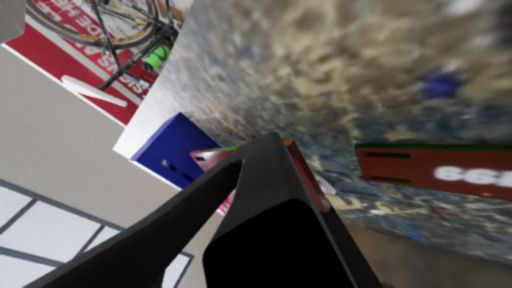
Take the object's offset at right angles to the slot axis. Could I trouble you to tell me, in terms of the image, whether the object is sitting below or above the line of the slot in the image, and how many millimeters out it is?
Above, 5.0 mm
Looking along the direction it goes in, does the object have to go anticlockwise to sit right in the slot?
Yes
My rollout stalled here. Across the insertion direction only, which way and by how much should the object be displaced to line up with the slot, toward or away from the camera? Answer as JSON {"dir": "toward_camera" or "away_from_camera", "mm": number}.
{"dir": "toward_camera", "mm": 4.9}
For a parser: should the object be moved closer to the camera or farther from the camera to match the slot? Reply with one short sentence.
It should be moved closer to the camera.
